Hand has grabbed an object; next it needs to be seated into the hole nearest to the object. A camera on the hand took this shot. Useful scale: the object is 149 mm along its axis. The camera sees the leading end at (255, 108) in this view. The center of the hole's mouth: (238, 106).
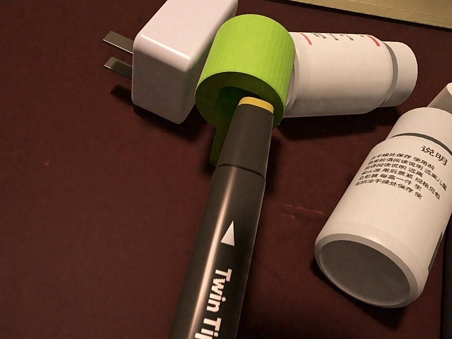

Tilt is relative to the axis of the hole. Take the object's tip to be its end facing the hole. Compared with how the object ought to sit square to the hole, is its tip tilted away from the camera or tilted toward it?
Toward it
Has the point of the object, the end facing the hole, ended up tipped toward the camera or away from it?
Toward the camera
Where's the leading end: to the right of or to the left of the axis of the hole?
right
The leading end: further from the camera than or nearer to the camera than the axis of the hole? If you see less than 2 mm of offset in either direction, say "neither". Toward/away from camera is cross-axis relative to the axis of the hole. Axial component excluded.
nearer
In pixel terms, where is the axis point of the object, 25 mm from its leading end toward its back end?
(238, 178)
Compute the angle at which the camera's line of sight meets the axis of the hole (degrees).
47
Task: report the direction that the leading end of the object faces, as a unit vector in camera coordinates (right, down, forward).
[0.22, -0.85, 0.47]
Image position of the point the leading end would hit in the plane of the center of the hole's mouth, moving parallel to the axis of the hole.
(256, 104)
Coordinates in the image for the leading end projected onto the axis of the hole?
(237, 111)
